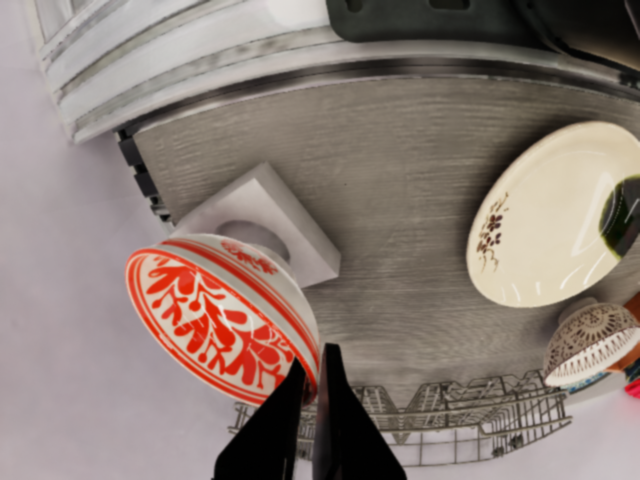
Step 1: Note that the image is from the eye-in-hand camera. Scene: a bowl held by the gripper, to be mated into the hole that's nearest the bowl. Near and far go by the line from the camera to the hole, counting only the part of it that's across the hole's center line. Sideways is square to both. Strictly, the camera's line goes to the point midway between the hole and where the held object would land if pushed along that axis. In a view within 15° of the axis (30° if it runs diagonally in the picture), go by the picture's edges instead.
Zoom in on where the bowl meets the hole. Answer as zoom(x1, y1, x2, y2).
zoom(170, 170, 420, 420)
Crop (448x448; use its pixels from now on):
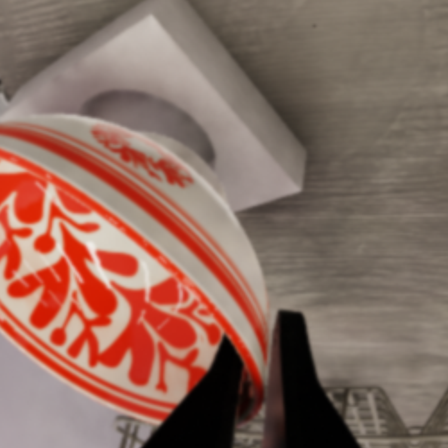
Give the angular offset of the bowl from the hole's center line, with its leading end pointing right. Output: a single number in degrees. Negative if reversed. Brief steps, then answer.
Leading end at [166, 189]
50 mm back along its center line: [84, 293]
If it were straight, that would be at [121, 317]
The difference has a component of 42.9 px left
At about 3.47 px/mm, that's 42.9 / 3.47 = 12.4 mm
Its rear end leans asin(12.4 / 50) = 14° that way, so its leading end points right
=> 14
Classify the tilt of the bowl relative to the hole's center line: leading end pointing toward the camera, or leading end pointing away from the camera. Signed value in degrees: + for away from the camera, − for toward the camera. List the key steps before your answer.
If it were straight, the bowl would be seen about 53° from end-on
It's seen about 51° from end-on
Its rear end leans 53 - 51 = 2° toward the camera, so its leading end points away from the camera
=> 2
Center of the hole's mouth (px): [142, 148]
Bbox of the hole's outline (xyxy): [75, 89, 215, 197]
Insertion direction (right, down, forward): [0.14, -0.66, 0.73]
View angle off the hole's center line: 50°
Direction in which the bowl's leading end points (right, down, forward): [0.34, -0.51, 0.79]
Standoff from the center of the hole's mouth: 11.3 mm
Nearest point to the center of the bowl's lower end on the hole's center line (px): [132, 171]
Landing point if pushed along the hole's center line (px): [174, 166]
